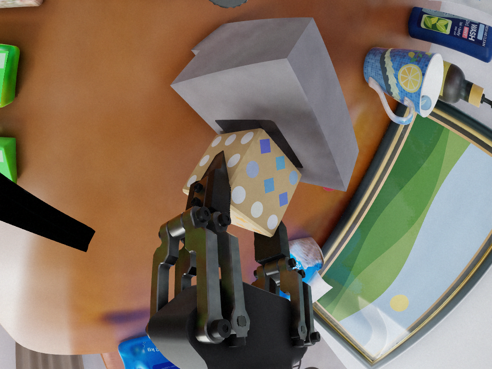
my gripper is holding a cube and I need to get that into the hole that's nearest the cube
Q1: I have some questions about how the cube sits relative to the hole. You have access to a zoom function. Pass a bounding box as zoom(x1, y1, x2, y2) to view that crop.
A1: zoom(190, 50, 360, 220)
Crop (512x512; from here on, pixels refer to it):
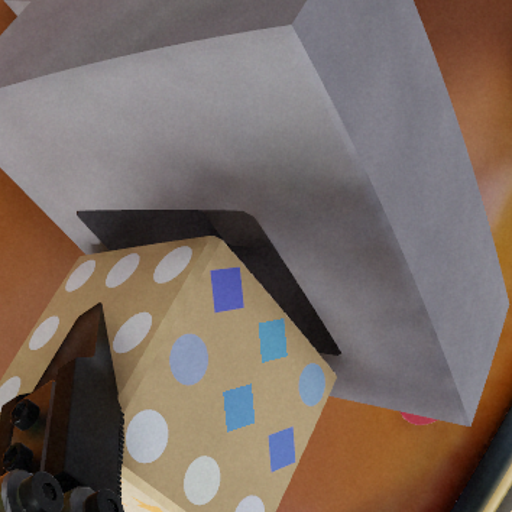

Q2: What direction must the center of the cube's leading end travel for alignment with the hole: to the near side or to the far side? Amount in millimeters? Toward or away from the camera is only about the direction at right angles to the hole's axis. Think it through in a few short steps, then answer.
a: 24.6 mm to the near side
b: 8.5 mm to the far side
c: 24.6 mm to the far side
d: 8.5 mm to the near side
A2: Leading end at [207, 310], hole at [209, 282]
Gap along the axis ≈ 3.2 mm
Pushed straight in, it lands at [213, 300]
Its miss has a component of 14.1 px to the far side
Scale that way ≈ 1.65 px/mm
Offset = 14.1 / 1.65 = 8.5 mm
Answer: d

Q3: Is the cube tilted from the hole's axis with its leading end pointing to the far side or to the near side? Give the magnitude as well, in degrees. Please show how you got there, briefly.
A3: If it were straight, the cube would be seen about 67° from end-on
It's seen about 64° from end-on
Its back end leans 67 - 64 = 3° to the near side, so its leading end points to the far side
Answer: far side, 3°

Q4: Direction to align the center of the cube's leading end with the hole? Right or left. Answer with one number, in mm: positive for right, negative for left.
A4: -2.9

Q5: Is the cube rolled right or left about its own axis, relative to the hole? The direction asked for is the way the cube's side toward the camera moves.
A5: left

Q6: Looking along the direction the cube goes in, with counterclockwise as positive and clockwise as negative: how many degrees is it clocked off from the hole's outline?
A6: 10°

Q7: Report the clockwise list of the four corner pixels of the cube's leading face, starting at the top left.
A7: [79, 252], [220, 229], [341, 374], [199, 365]

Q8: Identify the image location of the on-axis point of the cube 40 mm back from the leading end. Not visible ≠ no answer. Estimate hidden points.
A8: [133, 446]

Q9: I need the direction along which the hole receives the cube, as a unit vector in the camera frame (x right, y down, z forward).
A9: [0.45, -0.86, 0.25]

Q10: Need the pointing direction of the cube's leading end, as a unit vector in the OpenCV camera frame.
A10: [0.45, -0.84, 0.30]

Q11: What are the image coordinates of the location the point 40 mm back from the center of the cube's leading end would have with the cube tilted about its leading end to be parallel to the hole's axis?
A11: [135, 449]
